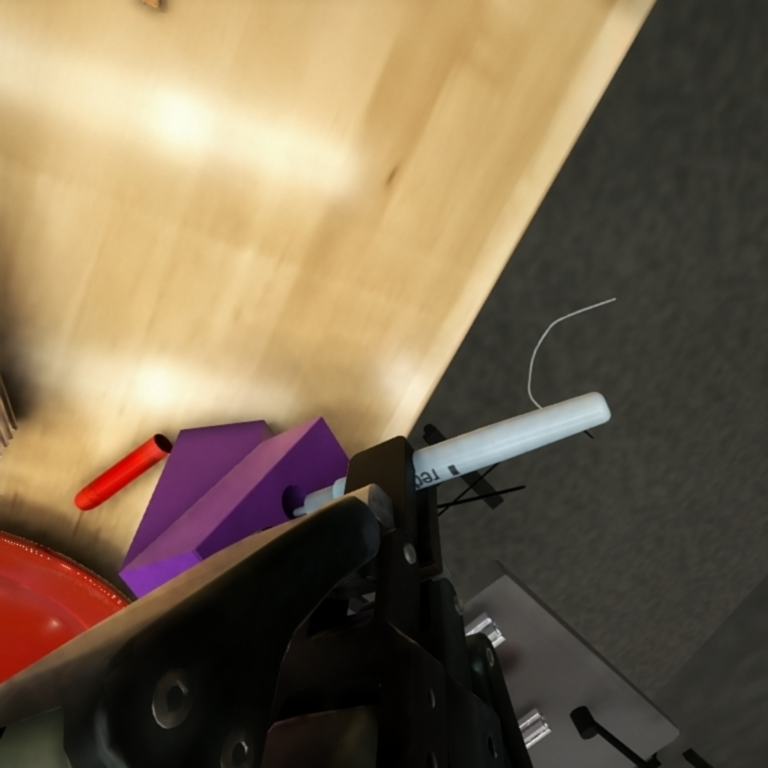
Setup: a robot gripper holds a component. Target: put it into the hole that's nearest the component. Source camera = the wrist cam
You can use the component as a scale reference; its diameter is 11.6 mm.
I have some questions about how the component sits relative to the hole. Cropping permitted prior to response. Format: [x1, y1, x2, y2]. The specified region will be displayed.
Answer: [250, 460, 370, 580]
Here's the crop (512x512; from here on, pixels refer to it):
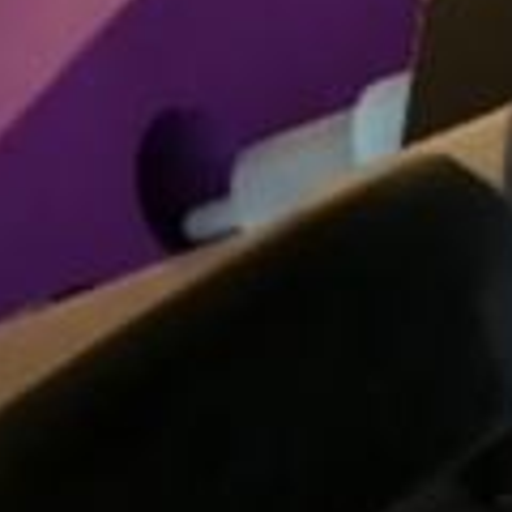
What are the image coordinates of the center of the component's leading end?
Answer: (188, 228)
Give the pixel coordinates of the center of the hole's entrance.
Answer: (195, 184)
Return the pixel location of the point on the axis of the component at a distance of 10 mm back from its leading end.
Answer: (278, 196)
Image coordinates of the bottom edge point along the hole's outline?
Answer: (216, 264)
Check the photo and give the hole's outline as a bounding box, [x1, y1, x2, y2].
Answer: [135, 104, 252, 265]
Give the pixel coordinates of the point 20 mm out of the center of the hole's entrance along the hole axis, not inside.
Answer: (370, 126)
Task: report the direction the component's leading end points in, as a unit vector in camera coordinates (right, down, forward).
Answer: [-0.83, 0.38, 0.40]
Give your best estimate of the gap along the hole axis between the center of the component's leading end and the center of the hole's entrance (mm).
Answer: 0.2 mm
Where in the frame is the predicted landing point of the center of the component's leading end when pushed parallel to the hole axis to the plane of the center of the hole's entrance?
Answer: (186, 228)
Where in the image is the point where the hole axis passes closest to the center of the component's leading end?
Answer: (197, 183)
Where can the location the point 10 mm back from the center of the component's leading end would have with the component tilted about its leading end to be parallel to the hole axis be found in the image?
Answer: (274, 200)
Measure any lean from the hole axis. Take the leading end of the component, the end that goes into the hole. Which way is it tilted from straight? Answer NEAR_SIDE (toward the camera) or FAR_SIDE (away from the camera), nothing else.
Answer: NEAR_SIDE
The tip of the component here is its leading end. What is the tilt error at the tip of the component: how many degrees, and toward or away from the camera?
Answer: 4° toward the camera
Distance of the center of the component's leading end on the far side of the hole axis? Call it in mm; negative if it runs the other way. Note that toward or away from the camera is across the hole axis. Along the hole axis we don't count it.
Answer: -2.4
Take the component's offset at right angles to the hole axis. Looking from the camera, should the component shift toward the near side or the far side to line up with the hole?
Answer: Far side
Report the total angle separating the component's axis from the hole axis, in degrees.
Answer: 4 degrees
